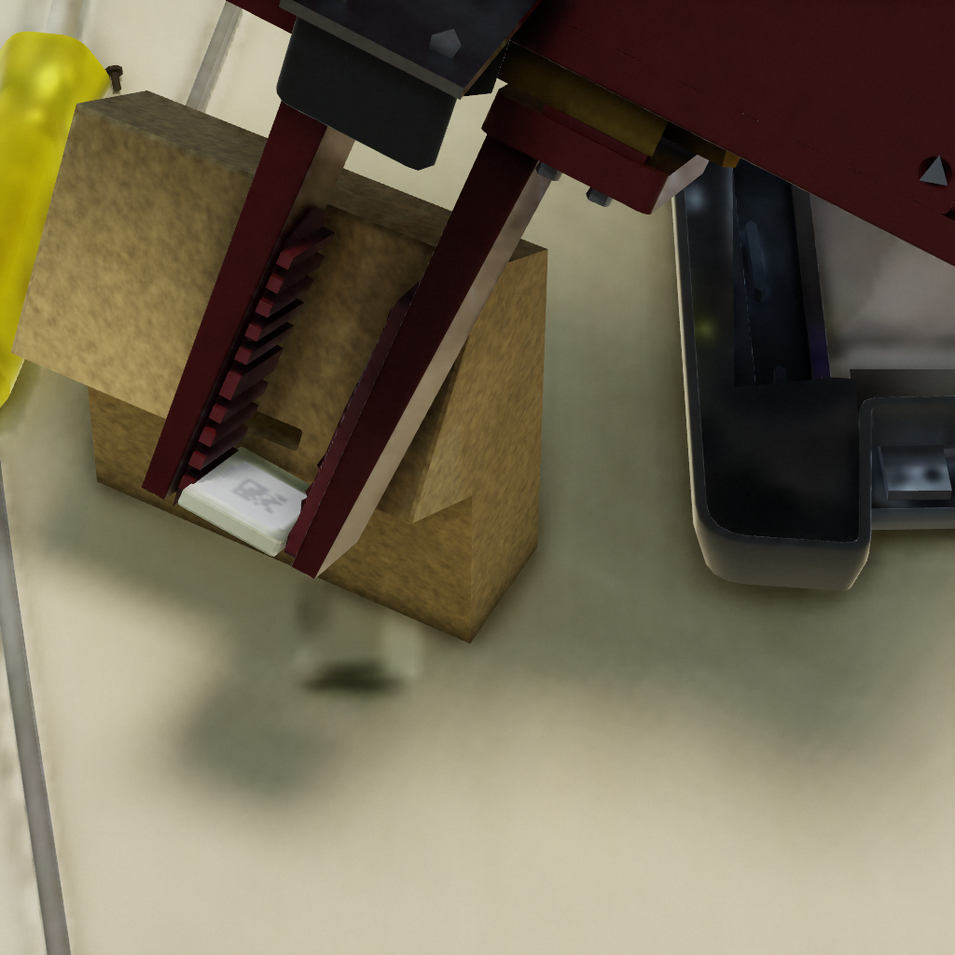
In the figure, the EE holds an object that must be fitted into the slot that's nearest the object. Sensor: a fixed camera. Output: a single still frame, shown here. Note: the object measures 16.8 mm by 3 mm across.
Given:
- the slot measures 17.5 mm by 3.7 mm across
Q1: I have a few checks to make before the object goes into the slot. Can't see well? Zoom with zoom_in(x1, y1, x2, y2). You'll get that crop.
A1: zoom_in(150, 280, 480, 610)
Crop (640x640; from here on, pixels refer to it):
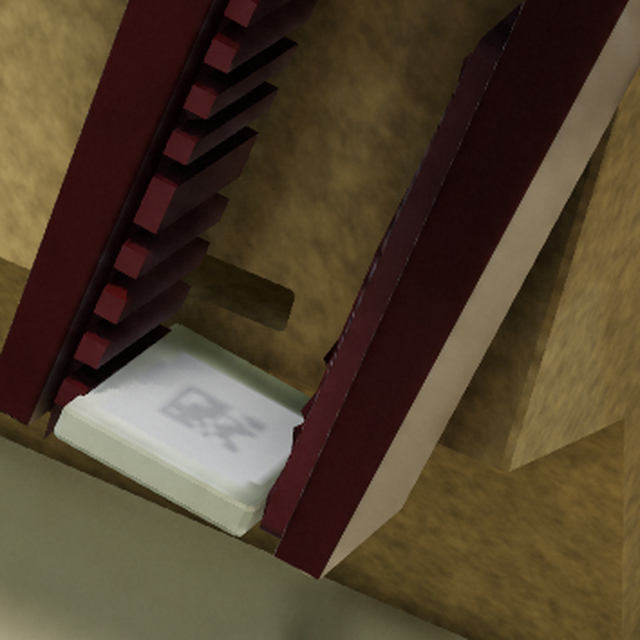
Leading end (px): (260, 385)
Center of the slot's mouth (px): (196, 273)
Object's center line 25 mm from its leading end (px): (153, 469)
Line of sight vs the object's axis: 24°
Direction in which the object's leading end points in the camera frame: [0.28, -0.25, 0.93]
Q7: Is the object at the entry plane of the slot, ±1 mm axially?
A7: No
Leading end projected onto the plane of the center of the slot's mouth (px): (302, 368)
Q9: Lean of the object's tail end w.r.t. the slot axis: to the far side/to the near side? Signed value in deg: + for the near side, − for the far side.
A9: 4
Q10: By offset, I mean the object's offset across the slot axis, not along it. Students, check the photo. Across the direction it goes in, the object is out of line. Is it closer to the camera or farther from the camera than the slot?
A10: Closer
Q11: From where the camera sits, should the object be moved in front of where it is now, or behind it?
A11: behind
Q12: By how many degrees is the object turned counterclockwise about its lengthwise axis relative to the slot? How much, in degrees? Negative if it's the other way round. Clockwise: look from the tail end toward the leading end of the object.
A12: -9
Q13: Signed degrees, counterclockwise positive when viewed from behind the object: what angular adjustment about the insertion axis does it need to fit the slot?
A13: +9
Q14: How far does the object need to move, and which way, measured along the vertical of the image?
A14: 10.2 mm toward the top
